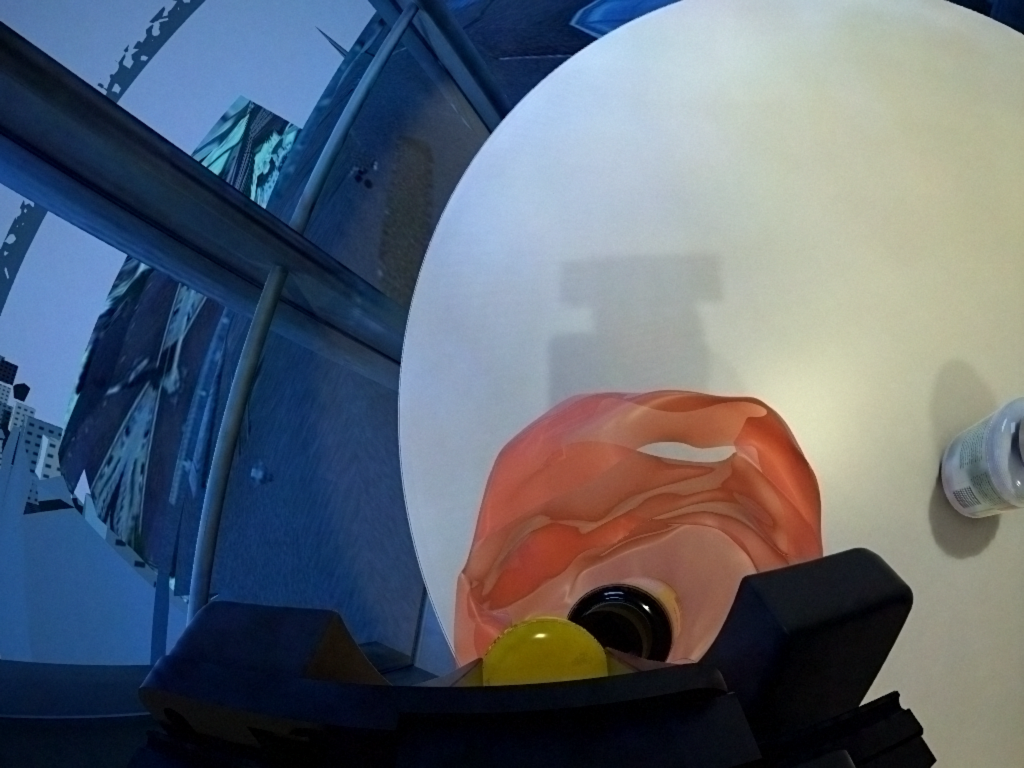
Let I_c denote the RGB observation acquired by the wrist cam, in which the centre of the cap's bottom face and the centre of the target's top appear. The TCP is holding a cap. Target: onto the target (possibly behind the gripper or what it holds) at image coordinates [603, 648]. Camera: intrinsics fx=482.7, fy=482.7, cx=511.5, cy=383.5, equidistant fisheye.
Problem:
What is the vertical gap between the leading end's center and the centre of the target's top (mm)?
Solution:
37.7 mm
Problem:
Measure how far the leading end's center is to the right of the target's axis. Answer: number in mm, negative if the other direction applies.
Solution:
-10.5
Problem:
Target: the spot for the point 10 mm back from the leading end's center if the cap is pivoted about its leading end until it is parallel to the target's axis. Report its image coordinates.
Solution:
(534, 680)
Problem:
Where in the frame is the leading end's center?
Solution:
(545, 673)
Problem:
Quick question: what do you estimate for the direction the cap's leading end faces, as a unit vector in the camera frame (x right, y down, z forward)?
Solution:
[0.05, 0.37, 0.93]
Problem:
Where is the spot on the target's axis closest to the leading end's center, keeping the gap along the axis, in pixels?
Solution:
(576, 669)
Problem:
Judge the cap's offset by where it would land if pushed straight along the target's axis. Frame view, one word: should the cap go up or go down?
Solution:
up
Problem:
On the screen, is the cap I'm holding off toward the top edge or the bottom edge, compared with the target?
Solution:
bottom
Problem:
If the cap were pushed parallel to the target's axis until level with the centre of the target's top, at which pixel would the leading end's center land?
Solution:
(577, 653)
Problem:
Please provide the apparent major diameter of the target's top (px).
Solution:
79 px
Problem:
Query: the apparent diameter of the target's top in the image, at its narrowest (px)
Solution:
75 px
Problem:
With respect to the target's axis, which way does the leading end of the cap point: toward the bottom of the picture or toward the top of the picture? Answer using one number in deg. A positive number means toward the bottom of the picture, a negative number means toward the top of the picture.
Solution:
1.2
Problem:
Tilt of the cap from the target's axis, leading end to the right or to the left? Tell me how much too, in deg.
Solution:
left, 20.7 degrees
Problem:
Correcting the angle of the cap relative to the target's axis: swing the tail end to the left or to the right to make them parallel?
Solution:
left
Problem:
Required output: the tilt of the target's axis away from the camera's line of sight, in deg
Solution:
16.9 degrees
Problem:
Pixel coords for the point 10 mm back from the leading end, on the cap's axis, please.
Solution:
(545, 680)
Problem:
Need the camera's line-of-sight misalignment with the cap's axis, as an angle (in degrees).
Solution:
12.4 degrees
